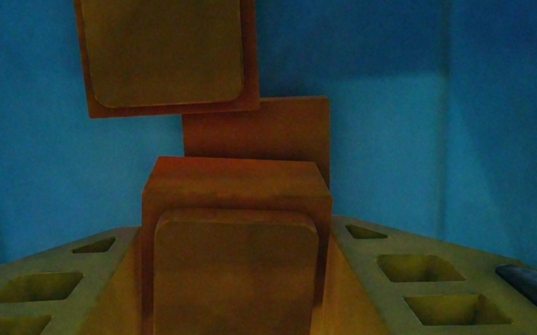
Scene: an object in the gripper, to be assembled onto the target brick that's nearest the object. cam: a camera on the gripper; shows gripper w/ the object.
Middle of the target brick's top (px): (260, 239)
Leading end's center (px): (233, 231)
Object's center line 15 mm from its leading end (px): (233, 267)
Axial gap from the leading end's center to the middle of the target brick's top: 8.6 mm
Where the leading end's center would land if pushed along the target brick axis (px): (234, 214)

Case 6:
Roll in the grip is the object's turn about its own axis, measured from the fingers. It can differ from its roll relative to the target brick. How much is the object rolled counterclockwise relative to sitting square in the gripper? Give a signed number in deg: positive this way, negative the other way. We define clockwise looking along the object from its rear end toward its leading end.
-5

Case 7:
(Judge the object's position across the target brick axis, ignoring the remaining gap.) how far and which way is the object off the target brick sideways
5.8 mm left

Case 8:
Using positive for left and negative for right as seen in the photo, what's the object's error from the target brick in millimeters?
+5.8 mm

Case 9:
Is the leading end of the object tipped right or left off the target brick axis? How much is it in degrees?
1° left

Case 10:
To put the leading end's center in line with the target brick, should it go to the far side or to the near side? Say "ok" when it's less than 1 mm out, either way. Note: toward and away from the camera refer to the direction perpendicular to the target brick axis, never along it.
Far side

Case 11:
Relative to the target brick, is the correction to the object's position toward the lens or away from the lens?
Away from the lens

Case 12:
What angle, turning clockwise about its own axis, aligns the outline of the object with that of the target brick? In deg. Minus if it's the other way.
-5
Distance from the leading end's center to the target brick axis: 8.5 mm
